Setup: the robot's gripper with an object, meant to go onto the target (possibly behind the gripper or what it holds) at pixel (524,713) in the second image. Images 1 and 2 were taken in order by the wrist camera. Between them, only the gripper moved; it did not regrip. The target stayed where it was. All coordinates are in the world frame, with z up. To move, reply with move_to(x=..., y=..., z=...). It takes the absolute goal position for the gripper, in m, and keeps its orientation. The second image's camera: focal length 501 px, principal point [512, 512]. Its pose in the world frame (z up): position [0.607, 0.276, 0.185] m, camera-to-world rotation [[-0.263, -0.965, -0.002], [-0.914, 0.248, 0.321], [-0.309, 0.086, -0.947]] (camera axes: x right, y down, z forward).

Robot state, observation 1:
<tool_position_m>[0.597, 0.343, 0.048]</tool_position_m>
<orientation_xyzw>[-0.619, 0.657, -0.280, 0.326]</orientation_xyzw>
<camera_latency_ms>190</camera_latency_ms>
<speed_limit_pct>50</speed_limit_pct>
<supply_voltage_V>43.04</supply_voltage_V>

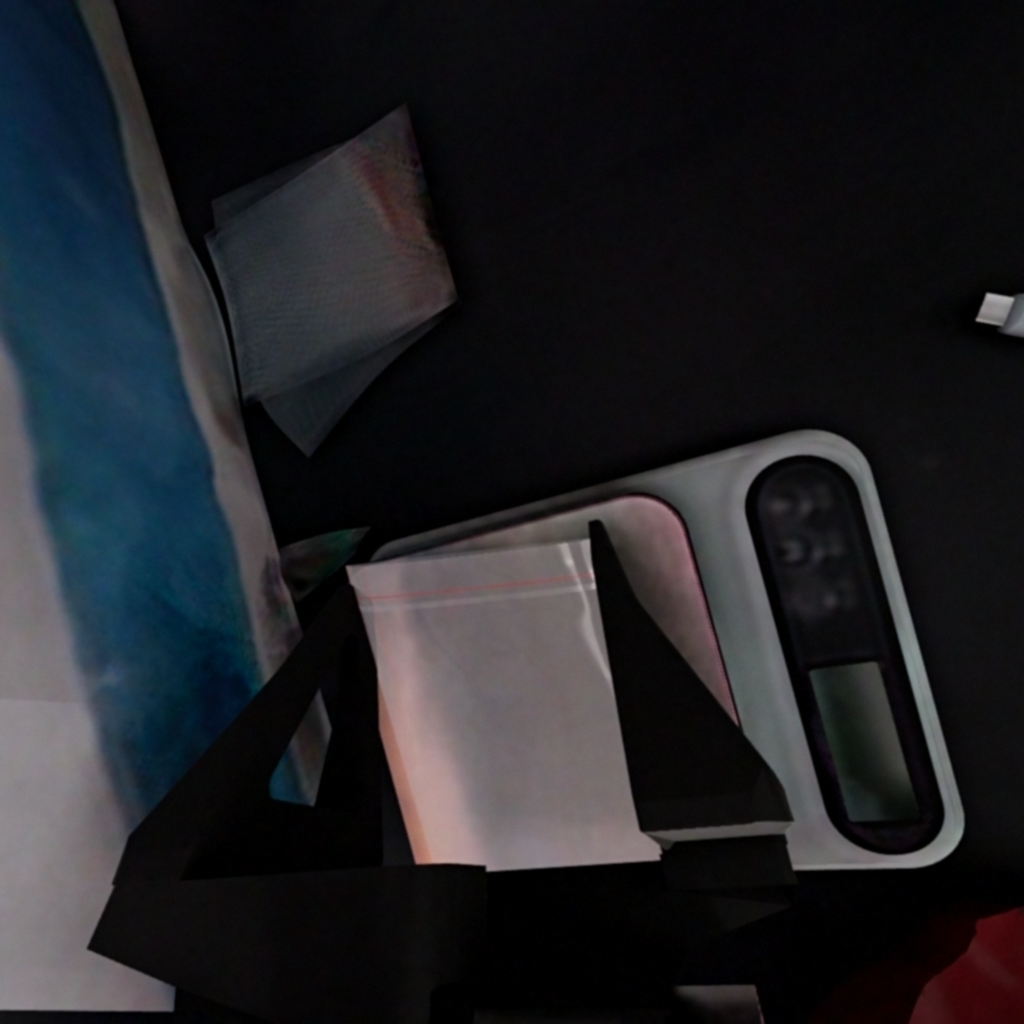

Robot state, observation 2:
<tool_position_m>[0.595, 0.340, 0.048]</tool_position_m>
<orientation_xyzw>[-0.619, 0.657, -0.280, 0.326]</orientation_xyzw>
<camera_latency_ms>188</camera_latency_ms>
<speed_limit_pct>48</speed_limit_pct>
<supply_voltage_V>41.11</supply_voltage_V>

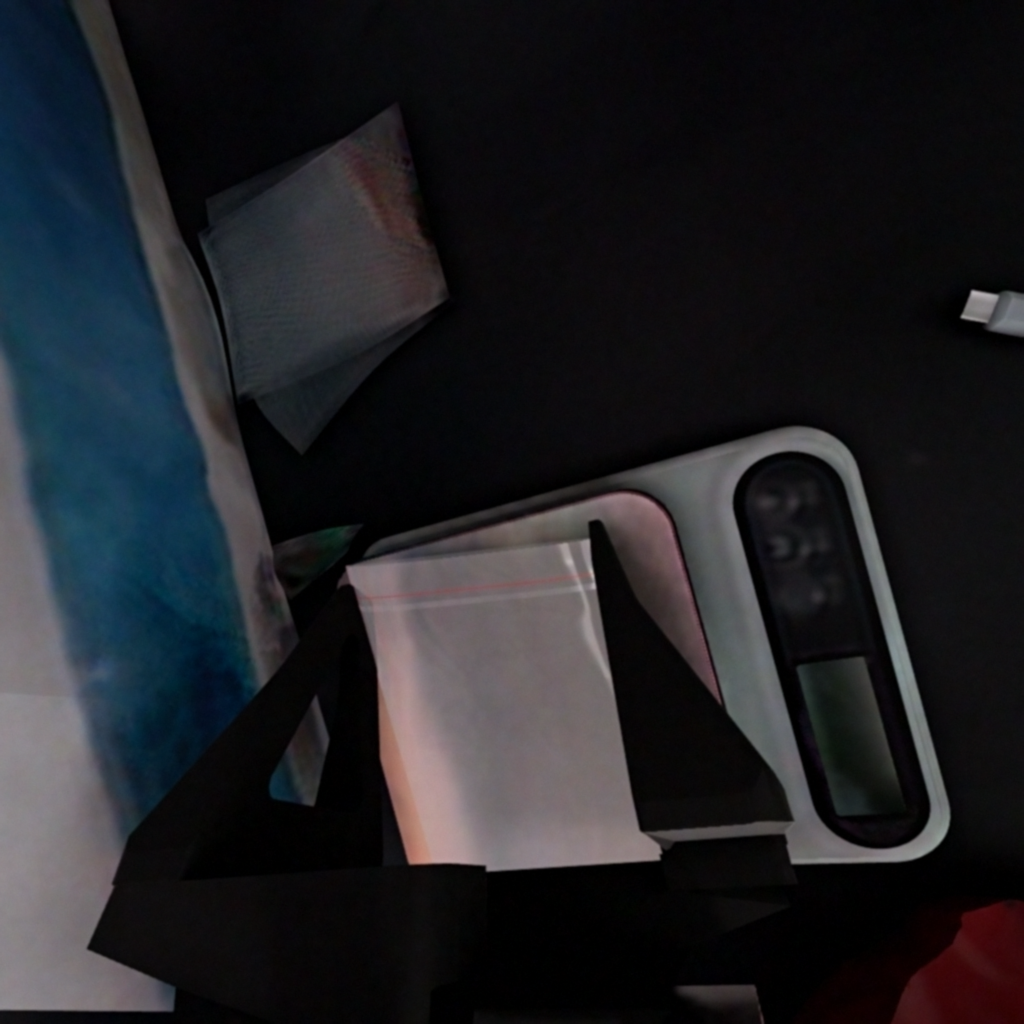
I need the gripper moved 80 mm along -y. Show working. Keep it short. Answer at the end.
Now at [0.595, 0.340, 0.048]
Move by [0.000, -0.080, 0.000]
x: 0.595 + 0.000 = 0.595
y: 0.340 - 0.080 = 0.260
z: 0.048 + 0.000 = 0.048
Answer: move_to(x=0.595, y=0.260, z=0.048)
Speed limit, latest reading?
48%
